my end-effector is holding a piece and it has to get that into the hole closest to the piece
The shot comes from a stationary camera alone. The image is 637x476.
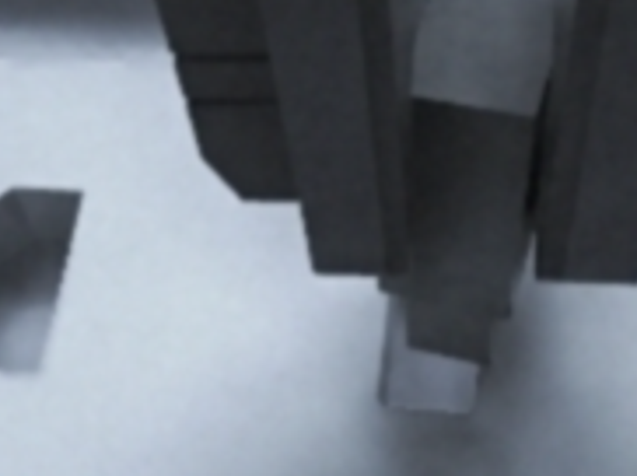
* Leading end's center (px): (477, 260)
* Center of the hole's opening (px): (435, 301)
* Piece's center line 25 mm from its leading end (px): (483, 52)
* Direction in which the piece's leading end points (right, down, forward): [0.15, 0.47, 0.87]
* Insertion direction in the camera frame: [0.14, 0.47, 0.87]
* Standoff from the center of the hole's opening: 3.9 mm
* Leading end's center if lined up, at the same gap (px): (434, 277)
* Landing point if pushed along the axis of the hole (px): (476, 284)
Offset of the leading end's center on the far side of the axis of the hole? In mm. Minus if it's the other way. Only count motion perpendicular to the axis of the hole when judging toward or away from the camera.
+1.6
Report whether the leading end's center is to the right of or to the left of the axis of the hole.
Right
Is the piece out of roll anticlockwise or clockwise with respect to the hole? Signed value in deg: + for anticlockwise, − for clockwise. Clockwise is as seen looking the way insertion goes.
-10
